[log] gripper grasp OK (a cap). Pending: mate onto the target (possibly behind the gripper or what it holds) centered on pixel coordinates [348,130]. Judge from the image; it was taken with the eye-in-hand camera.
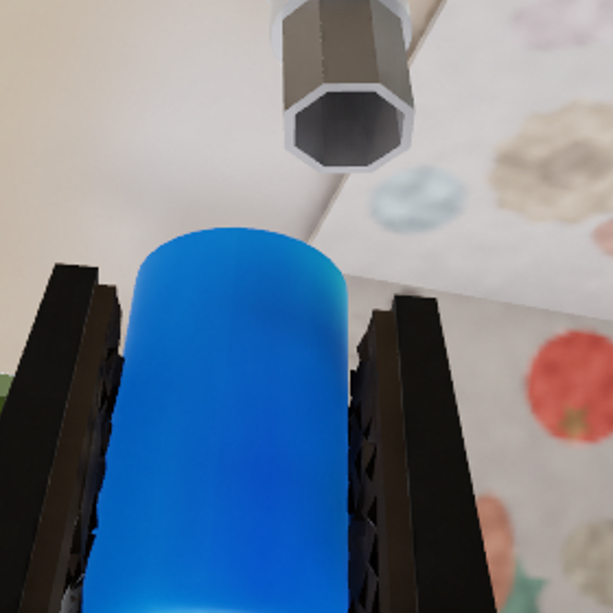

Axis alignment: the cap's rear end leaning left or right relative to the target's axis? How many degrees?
Left, 3 deg
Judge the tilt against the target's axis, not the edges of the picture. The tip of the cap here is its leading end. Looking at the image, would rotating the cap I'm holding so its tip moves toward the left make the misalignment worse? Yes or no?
No
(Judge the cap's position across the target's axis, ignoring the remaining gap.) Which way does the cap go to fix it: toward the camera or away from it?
Away from the camera, 4 mm.
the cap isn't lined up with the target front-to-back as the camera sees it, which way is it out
forward, toward the camera
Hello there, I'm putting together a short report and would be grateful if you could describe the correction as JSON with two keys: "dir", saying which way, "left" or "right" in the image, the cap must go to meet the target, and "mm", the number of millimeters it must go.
{"dir": "right", "mm": 14}
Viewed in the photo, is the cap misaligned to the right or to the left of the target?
Left
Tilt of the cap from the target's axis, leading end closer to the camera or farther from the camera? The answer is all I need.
Closer
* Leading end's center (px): (242, 289)
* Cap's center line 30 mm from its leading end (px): (218, 567)
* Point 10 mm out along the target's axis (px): (353, 185)
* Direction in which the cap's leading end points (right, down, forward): [0.03, -0.69, 0.72]
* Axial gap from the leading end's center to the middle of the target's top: 29 mm
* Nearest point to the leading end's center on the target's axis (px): (363, 308)
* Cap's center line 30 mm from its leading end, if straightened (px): (236, 562)
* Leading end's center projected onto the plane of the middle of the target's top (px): (245, 110)
